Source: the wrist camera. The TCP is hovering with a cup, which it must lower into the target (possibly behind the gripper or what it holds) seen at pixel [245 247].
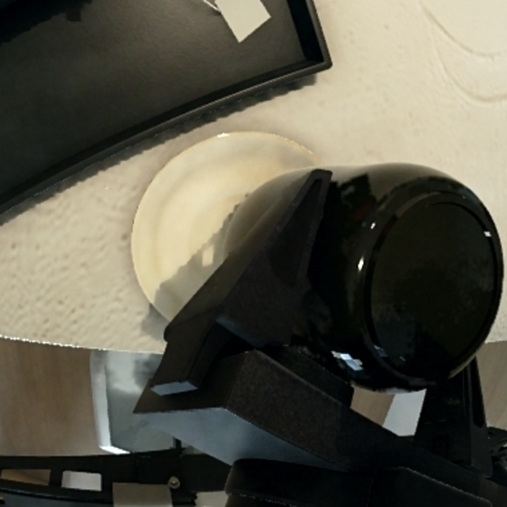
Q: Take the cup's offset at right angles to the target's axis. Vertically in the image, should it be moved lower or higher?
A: Higher
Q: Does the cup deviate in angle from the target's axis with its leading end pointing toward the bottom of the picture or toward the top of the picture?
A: Down
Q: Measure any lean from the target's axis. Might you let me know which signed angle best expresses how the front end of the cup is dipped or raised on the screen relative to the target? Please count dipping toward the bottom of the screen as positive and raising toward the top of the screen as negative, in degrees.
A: +17°
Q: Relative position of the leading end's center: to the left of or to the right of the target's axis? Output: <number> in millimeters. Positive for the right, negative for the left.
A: 27.5
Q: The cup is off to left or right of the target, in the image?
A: Right
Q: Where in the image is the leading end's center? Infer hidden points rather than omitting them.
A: (309, 261)
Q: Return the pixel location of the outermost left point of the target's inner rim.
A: (139, 262)
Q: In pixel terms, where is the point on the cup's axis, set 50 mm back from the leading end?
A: (366, 272)
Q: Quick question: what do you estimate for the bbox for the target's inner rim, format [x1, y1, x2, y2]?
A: [138, 139, 342, 337]
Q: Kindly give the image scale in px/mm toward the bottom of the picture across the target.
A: 1.8
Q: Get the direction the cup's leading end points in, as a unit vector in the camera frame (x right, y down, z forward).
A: [-0.50, 0.00, 0.87]
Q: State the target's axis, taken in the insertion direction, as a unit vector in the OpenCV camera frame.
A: [-0.39, -0.30, 0.87]
